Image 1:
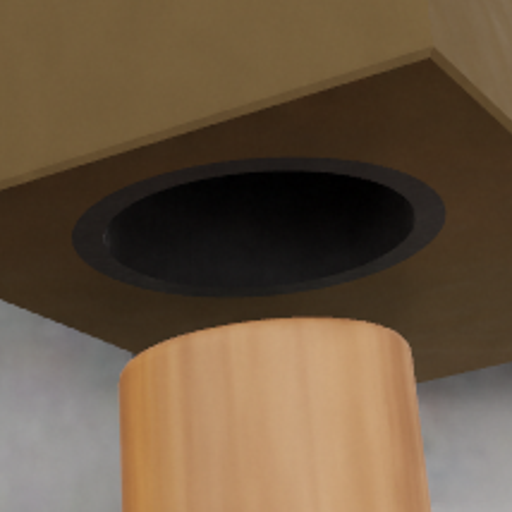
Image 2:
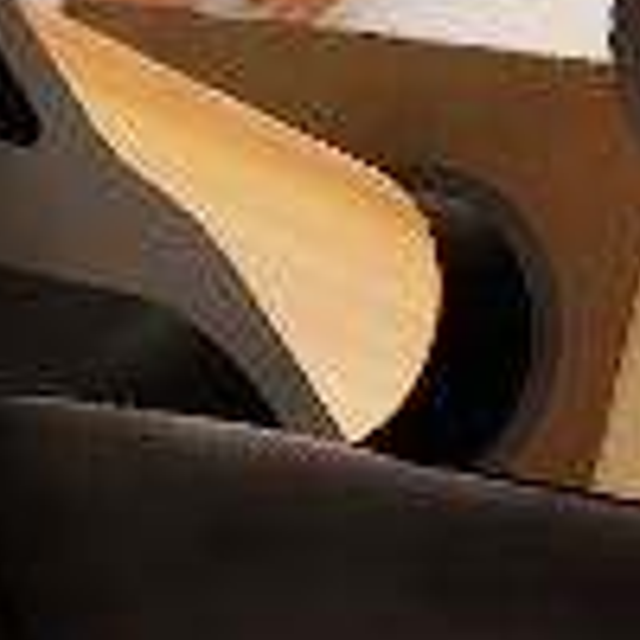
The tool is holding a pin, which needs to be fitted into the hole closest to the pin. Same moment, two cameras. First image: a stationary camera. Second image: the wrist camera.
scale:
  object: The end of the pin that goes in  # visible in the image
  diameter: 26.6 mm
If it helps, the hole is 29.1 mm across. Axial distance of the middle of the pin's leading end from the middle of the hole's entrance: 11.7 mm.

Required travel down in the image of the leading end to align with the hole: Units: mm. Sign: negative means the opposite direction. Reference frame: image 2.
0.4
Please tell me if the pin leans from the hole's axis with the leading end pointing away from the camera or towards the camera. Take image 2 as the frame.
Towards
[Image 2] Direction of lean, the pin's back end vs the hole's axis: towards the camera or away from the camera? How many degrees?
Away, 2°
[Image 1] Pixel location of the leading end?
(265, 357)
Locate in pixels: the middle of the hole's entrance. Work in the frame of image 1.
(261, 234)
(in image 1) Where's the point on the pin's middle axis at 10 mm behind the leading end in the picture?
(274, 471)
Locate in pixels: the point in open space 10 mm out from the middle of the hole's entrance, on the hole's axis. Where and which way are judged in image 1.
(267, 337)
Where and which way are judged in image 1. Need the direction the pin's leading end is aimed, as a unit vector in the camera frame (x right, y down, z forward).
[-0.11, -0.88, 0.46]
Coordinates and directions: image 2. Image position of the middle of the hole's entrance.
(392, 341)
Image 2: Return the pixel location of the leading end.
(321, 307)
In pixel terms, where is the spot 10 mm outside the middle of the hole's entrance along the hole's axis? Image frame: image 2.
(331, 316)
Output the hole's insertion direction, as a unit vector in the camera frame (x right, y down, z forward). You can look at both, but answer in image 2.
[0.66, 0.37, 0.65]
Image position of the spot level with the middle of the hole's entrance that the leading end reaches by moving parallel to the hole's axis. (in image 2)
(393, 337)
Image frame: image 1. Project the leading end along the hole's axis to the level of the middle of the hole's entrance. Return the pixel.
(257, 235)
